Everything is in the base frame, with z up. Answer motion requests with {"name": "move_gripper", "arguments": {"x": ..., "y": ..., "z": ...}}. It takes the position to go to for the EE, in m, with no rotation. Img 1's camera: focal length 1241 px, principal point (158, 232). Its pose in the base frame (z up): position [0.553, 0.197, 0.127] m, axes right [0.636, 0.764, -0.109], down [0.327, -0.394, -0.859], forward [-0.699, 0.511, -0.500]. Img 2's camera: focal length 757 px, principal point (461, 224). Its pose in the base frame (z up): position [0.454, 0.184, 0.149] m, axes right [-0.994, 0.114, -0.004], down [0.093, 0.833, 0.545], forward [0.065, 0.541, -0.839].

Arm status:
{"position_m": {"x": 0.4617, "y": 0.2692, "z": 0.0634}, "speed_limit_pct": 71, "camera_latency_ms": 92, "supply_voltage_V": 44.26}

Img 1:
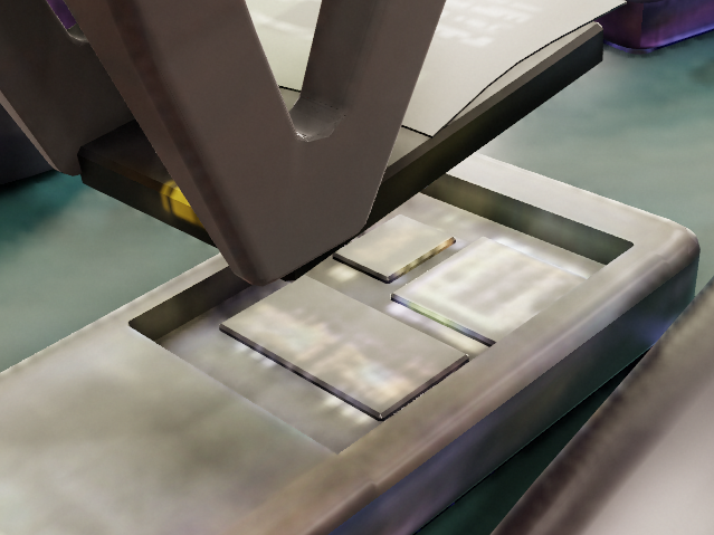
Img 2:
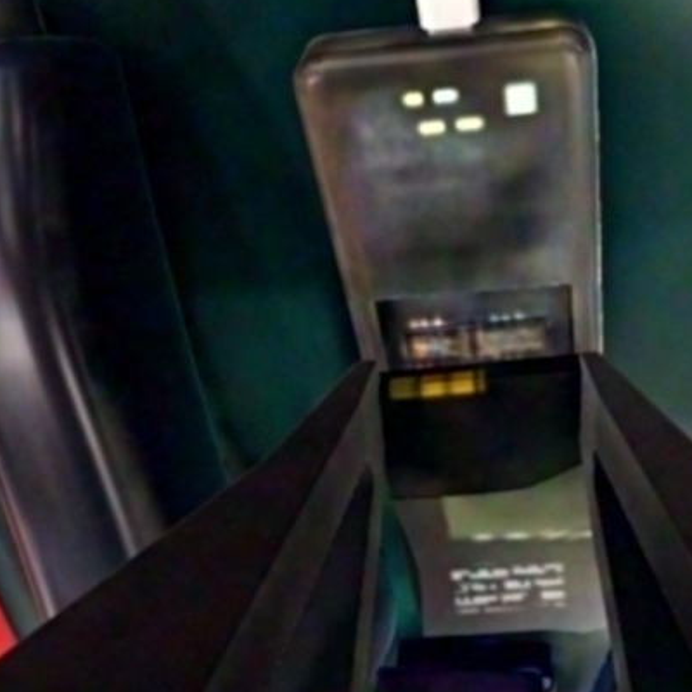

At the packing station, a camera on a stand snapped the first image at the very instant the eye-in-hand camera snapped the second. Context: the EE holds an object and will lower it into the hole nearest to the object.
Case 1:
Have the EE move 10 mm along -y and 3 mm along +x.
{"name": "move_gripper", "arguments": {"x": 0.4647, "y": 0.2592, "z": 0.0634}}
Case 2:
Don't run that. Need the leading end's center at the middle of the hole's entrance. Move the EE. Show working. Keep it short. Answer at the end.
Now at {"x": 0.4617, "y": 0.2692, "z": 0.0634}
Move by {"x": 0.0011, "y": 0.0048, "z": -0.0239}
x: 0.4617 + 0.0011 = 0.4628
y: 0.2692 + 0.0048 = 0.2740
z: 0.0634 - 0.0239 = 0.0395
Final answer: {"name": "move_gripper", "arguments": {"x": 0.4628, "y": 0.2740, "z": 0.0395}}
